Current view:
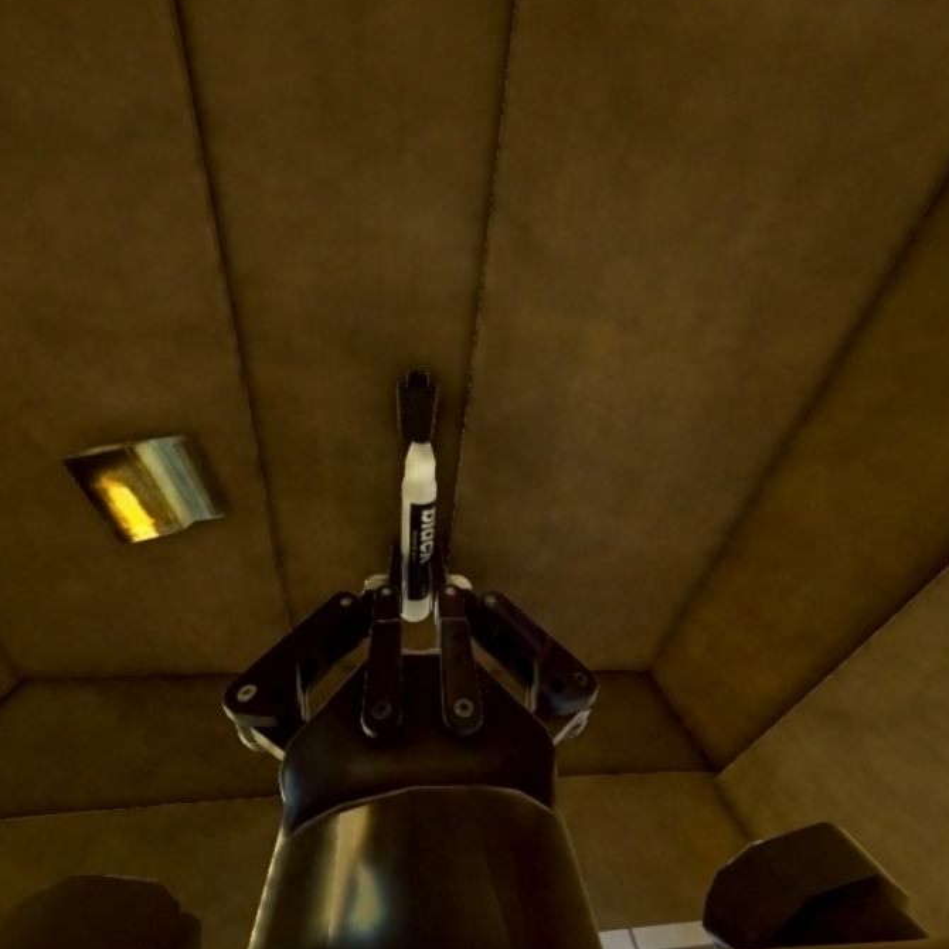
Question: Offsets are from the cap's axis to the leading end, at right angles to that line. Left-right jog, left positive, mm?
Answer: 2.7 mm
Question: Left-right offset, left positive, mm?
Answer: -2.7 mm
